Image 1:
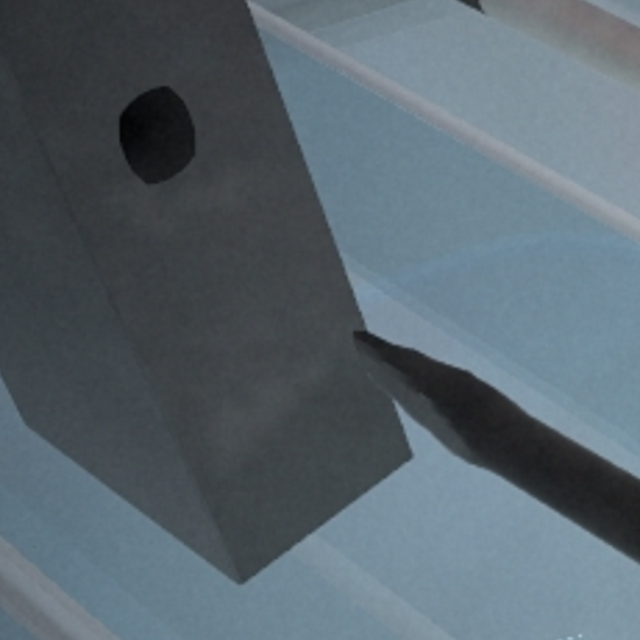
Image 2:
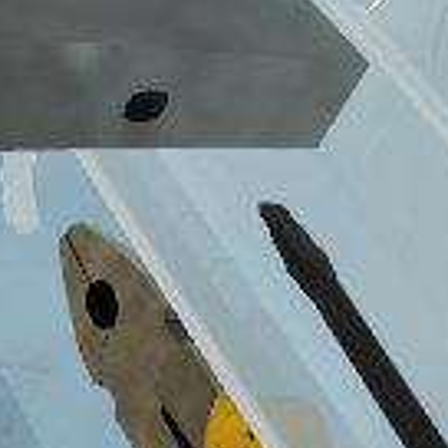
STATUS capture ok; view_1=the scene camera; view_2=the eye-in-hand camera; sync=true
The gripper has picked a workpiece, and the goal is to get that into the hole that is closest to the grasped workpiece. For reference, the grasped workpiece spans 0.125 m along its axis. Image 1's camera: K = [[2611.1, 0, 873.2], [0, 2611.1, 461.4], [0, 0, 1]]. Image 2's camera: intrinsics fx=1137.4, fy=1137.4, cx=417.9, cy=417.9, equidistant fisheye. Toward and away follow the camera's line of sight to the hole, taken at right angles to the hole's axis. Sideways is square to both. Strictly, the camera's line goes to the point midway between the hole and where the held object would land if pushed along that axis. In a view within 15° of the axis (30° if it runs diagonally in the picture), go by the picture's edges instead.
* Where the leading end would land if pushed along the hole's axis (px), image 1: [193, 246]
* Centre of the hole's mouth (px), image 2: [146, 106]
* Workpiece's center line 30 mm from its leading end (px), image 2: [382, 378]
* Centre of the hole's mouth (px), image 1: [157, 135]
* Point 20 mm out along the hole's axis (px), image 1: [334, 241]
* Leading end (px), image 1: [363, 354]
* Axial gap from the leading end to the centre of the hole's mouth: 19.7 mm
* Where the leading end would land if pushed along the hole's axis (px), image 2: [196, 111]
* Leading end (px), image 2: [268, 204]
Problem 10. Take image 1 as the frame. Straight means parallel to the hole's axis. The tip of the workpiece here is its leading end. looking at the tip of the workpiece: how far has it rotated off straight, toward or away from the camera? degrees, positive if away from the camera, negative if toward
+4.7°
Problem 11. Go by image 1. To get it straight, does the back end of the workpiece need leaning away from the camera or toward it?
Away from the camera
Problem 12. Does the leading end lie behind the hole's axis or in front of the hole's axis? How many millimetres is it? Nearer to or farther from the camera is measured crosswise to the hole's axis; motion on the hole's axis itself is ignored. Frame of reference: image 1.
Behind, 7.7 mm
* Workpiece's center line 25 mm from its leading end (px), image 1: [597, 495]
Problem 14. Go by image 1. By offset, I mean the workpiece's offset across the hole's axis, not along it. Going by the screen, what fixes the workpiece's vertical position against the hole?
Bring it higher
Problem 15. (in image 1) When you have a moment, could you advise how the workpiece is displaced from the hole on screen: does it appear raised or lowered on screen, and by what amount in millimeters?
Lowered, 5.2 mm
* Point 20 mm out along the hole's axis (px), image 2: [218, 204]
